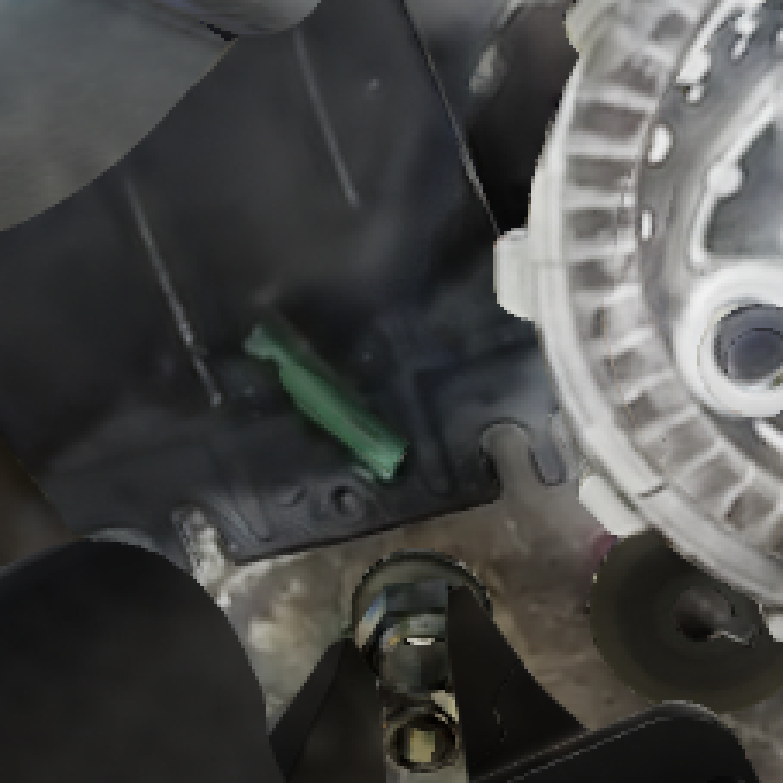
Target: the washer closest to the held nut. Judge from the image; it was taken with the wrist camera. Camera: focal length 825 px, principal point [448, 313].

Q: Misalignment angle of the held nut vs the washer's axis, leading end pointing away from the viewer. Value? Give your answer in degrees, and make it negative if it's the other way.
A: -11

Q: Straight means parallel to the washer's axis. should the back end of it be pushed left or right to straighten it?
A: left

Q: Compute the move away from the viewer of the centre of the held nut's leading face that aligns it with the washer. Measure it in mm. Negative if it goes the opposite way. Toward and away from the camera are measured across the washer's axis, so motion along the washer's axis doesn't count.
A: 3.4

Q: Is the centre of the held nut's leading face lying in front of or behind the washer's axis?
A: in front

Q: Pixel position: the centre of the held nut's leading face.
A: [417, 622]

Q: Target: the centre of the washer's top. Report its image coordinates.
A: [421, 620]

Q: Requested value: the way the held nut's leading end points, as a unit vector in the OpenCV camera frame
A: [-0.10, -0.42, 0.90]

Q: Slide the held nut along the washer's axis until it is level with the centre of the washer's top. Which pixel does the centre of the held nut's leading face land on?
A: [422, 604]
